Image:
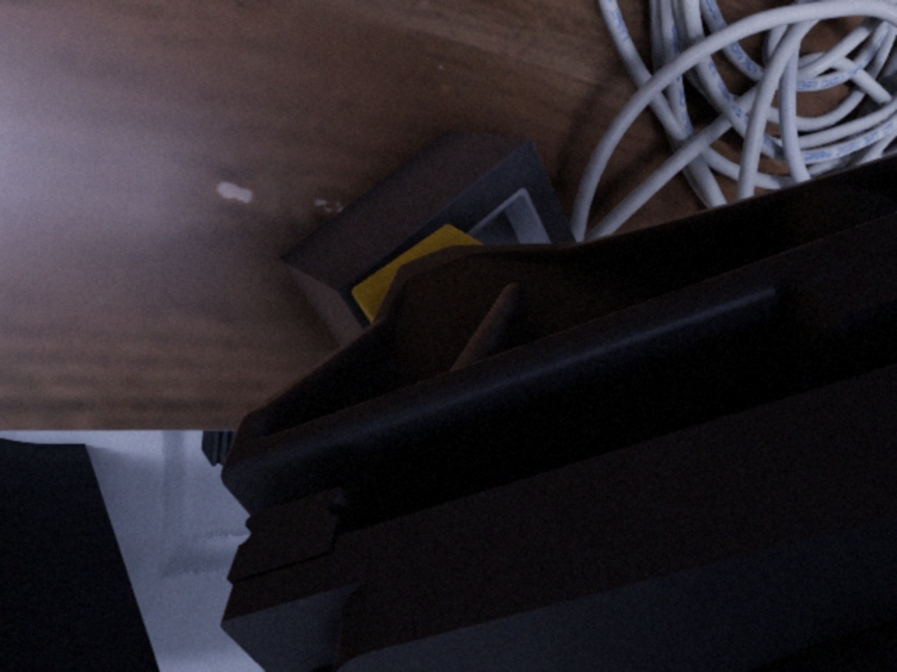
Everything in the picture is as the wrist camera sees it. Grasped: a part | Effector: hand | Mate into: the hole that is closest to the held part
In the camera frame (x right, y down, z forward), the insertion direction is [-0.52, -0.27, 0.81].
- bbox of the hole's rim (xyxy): [436, 192, 564, 351]
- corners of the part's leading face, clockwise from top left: [348, 289], [447, 220], [497, 311], [406, 376]
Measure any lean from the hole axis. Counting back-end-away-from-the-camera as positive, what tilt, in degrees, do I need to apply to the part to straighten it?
6 degrees
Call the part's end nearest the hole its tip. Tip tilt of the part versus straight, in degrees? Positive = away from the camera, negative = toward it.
+6°
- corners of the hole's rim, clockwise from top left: [436, 263], [522, 192], [564, 282], [486, 351]
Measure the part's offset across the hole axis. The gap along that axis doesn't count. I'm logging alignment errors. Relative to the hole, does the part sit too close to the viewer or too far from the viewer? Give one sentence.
It sits too close to the viewer.
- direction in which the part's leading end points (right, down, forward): [-0.39, -0.36, 0.85]
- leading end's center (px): [426, 300]
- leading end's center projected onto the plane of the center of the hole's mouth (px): [414, 295]
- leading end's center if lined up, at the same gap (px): [517, 278]
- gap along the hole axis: 5.2 mm
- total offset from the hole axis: 24.0 mm
